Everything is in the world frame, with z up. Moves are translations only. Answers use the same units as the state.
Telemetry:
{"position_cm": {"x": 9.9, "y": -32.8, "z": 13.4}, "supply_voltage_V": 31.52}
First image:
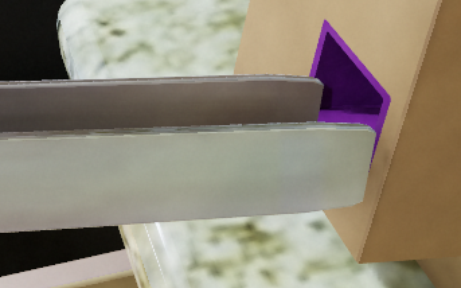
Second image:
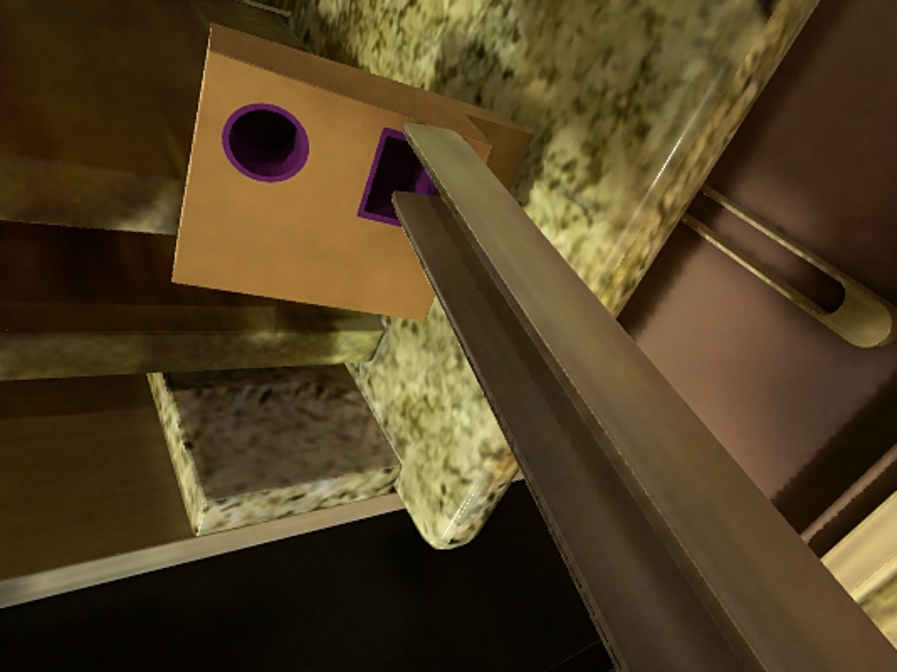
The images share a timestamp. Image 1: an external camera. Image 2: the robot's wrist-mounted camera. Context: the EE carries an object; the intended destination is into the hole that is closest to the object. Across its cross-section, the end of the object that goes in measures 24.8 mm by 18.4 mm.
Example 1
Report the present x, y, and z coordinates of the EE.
{"x": 9.9, "y": -32.8, "z": 13.4}
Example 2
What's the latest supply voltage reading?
31.52 V
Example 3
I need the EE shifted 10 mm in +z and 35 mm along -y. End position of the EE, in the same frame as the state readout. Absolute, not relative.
{"x": 9.9, "y": -36.3, "z": 14.4}
